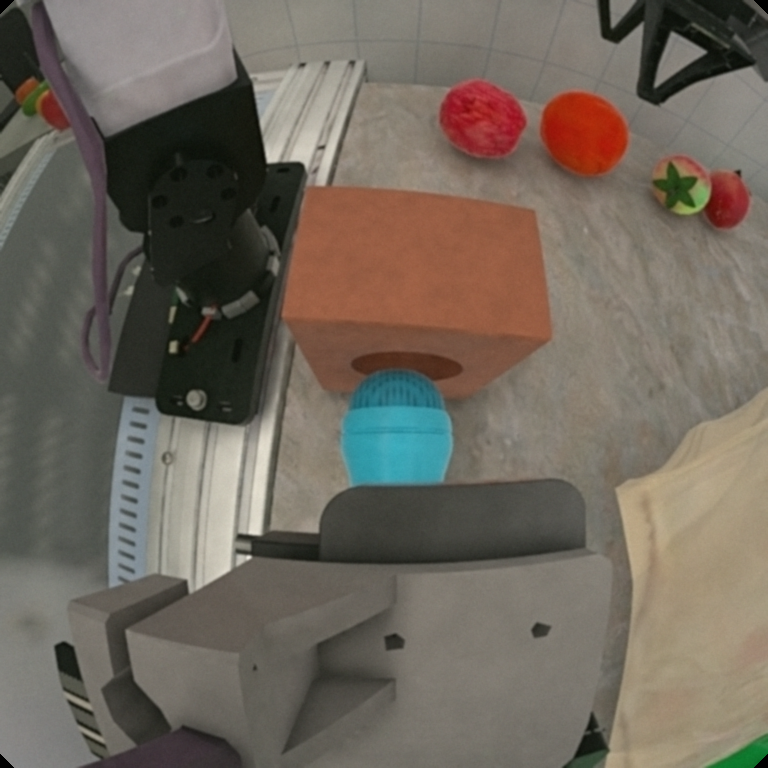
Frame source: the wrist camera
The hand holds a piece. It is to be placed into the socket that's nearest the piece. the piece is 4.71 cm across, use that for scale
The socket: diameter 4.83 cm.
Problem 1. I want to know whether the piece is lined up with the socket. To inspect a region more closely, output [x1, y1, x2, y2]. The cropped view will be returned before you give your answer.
[250, 220, 520, 490]
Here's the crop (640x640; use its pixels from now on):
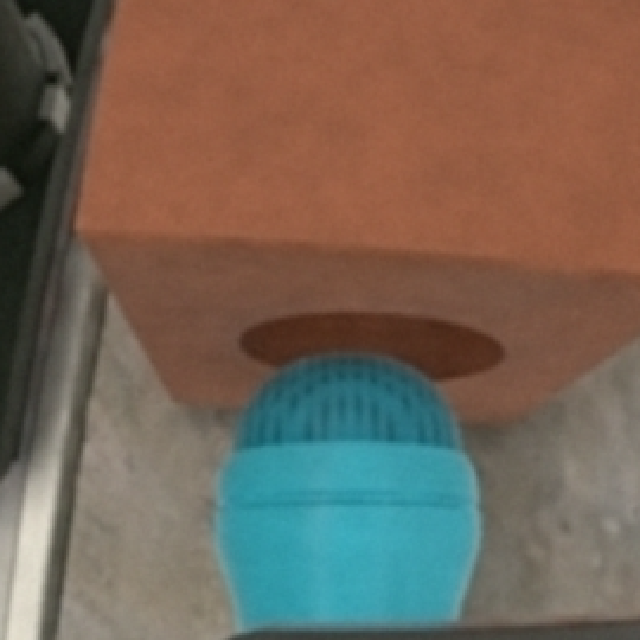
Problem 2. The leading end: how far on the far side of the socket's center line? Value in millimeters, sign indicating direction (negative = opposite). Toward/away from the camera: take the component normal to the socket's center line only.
4.2
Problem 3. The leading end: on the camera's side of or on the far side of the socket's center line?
far side
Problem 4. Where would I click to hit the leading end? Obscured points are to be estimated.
[347, 359]
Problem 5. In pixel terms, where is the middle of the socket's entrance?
[371, 352]
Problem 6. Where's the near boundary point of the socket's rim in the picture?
[375, 311]
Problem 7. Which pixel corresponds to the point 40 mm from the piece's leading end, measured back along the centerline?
[347, 577]
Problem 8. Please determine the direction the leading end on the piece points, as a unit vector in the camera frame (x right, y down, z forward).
[0.00, -0.98, 0.22]
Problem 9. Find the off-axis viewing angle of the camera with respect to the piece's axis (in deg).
75.3 deg
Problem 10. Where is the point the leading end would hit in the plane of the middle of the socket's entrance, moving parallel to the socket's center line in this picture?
[347, 357]
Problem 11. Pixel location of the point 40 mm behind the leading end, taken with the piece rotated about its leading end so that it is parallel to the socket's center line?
[335, 576]
